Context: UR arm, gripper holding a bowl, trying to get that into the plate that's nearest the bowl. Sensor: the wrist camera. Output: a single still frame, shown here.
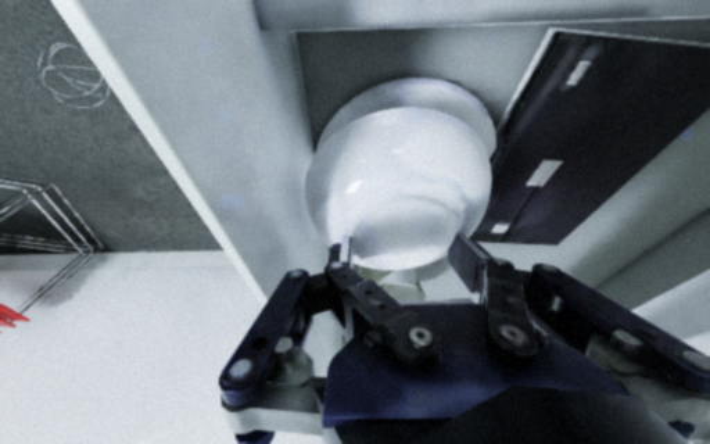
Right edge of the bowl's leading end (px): (489, 177)
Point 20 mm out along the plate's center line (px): (405, 189)
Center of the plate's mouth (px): (401, 176)
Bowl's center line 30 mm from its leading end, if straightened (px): (400, 229)
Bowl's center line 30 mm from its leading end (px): (400, 229)
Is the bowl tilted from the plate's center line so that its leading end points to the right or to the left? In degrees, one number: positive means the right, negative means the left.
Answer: -1
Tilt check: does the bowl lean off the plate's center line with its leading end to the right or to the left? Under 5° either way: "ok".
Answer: ok
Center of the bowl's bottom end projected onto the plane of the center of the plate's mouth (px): (387, 161)
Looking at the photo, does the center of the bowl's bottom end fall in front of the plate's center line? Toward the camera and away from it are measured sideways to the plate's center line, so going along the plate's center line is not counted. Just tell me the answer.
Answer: Yes
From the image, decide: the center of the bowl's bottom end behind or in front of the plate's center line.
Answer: In front
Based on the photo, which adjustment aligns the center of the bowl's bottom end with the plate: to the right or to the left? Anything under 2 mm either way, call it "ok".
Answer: Right
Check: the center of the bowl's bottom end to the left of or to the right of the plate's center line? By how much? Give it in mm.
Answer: Left, 10 mm
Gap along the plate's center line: 52 mm
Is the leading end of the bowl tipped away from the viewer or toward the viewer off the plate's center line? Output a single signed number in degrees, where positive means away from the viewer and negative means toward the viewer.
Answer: 0
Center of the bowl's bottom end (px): (394, 199)
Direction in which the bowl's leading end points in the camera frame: [-0.02, -0.72, 0.69]
